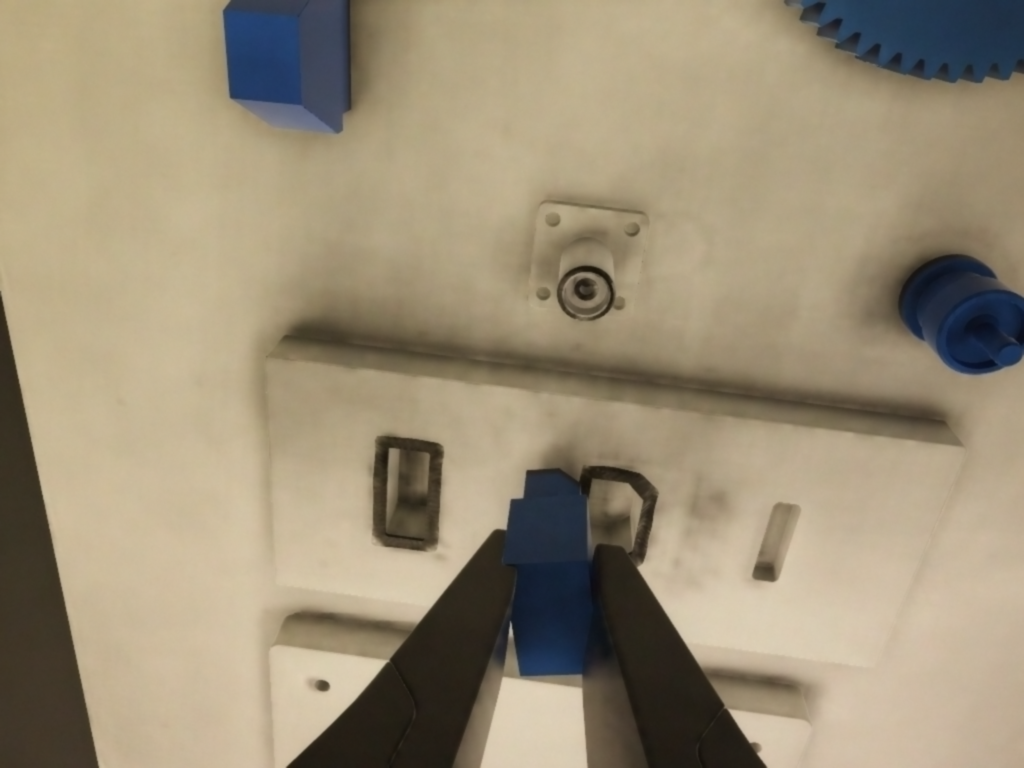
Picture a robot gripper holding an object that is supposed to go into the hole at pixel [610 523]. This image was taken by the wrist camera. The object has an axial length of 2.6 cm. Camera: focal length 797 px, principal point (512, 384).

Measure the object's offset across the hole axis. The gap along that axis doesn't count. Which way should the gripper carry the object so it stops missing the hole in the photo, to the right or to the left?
It should carry it to the right.
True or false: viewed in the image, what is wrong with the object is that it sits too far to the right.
False
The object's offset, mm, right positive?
-9.2 mm
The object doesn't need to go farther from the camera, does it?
Yes, it does.
